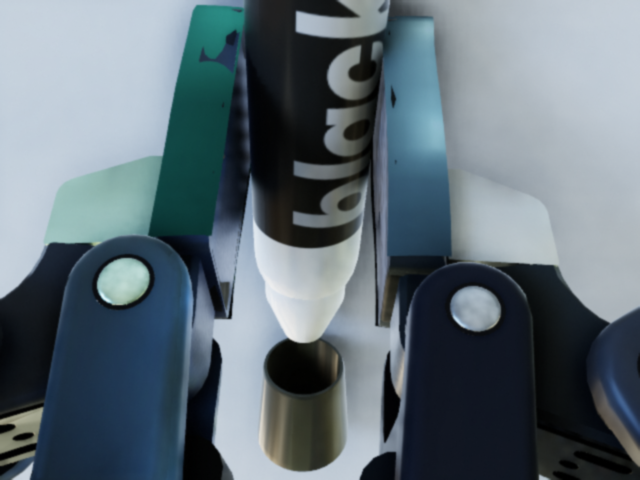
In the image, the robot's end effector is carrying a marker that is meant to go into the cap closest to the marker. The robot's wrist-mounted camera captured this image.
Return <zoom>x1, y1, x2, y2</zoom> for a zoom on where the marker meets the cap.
<zoom>190, 90, 520, 420</zoom>
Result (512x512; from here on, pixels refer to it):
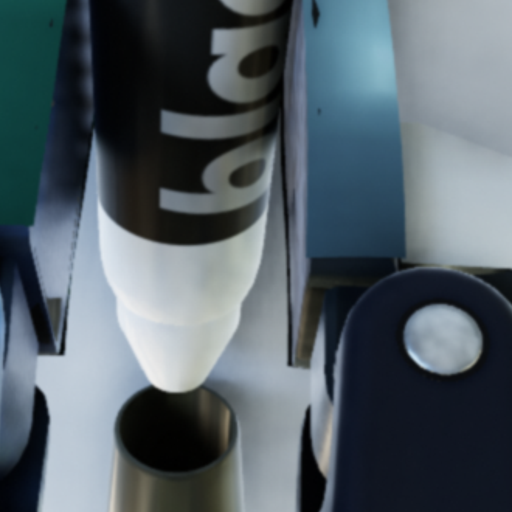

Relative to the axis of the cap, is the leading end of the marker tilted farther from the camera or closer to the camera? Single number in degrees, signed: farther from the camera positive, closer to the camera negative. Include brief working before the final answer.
If it were straight, the marker would be seen about 44° from end-on
It's seen about 41° from end-on
Its rear end leans 44 - 41 = 3° closer to the camera, so its leading end points farther from the camera
Answer: 3

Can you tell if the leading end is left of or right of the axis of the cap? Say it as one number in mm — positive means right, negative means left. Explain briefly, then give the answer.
Leading end at [176, 367], cap at [176, 426]
Gap along the axis ≈ 8.5 mm
Pushed straight in, it lands at [176, 413]
Its miss has a component of 0.6 px left
Scale that way ≈ 7.77 px/mm
Offset = 0.6 / 7.77 = 0.1 mm
Answer: -0.1

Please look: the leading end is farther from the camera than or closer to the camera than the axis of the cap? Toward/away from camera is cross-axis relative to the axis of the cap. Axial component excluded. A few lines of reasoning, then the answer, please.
Leading end at [176, 367], cap at [176, 426]
Gap along the axis ≈ 8.5 mm
Pushed straight in, it lands at [176, 413]
Its miss has a component of 13.2 px farther from the camera
Scale that way ≈ 5.98 px/mm
Offset = 13.2 / 5.98 = 2.2 mm
Answer: farther
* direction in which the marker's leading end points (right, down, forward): [-0.04, 0.75, 0.66]
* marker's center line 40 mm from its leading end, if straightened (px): [179, 85]
